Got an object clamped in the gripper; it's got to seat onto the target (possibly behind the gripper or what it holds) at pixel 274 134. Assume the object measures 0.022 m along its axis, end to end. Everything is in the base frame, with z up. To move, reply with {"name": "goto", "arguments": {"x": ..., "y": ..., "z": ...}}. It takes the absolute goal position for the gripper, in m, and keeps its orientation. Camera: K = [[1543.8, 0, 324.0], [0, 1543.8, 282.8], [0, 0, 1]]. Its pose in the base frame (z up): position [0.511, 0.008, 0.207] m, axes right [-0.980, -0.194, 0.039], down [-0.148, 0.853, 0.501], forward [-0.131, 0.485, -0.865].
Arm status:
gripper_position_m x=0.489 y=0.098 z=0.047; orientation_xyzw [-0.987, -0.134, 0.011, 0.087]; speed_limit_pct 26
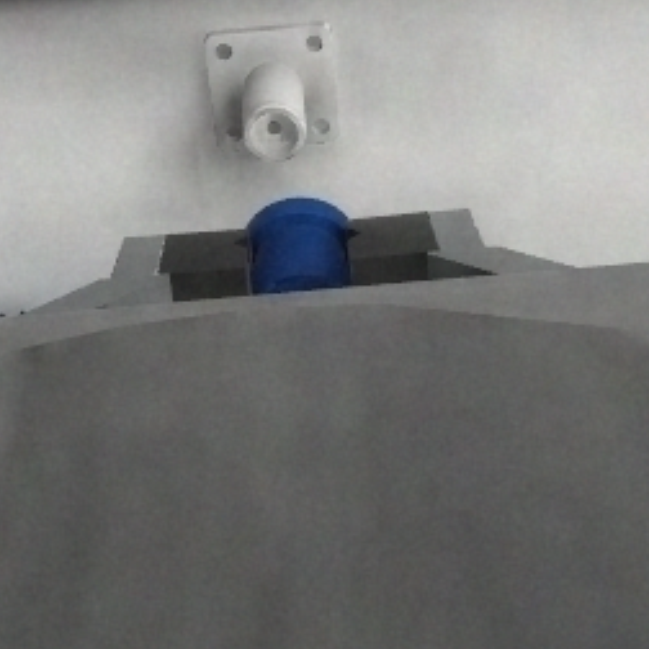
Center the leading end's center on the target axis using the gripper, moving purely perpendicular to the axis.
{"name": "goto", "arguments": {"x": 0.492, "y": 0.095, "z": 0.047}}
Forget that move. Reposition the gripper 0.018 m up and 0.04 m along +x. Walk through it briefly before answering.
Now at x=0.489 y=0.098 z=0.047
Move by x=0.040 y=0.000 z=0.018
x: 0.489 + 0.040 = 0.529
y: 0.098 + 0.000 = 0.098
z: 0.047 + 0.018 = 0.065
So: {"name": "goto", "arguments": {"x": 0.529, "y": 0.098, "z": 0.065}}
